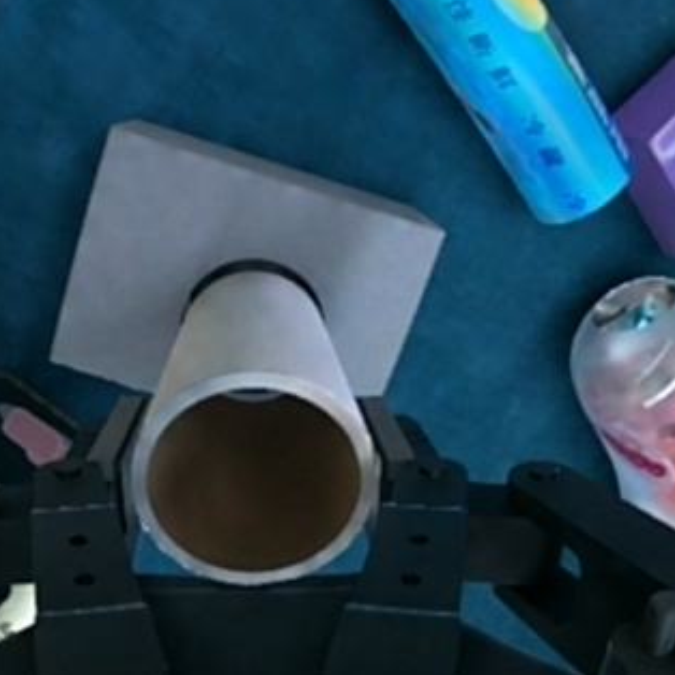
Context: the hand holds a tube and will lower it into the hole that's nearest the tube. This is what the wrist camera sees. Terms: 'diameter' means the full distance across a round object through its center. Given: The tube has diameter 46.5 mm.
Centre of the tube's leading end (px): x=253, y=342
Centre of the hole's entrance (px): x=252, y=328
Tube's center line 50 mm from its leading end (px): x=253, y=398
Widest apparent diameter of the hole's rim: 144 px
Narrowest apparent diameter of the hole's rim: 135 px
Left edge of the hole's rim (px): x=179, y=328
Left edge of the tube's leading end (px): x=180, y=342
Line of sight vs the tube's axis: 16°
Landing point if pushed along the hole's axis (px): x=252, y=337
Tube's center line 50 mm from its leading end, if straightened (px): x=253, y=414

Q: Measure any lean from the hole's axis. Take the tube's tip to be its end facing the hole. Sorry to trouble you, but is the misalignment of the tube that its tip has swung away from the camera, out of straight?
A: Yes

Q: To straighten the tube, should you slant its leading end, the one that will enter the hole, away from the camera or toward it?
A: toward

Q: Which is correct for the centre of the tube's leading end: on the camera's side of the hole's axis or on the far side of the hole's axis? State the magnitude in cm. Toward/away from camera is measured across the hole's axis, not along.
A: Far side, 0.3 cm

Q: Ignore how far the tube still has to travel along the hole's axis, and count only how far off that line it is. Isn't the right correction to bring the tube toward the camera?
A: Yes
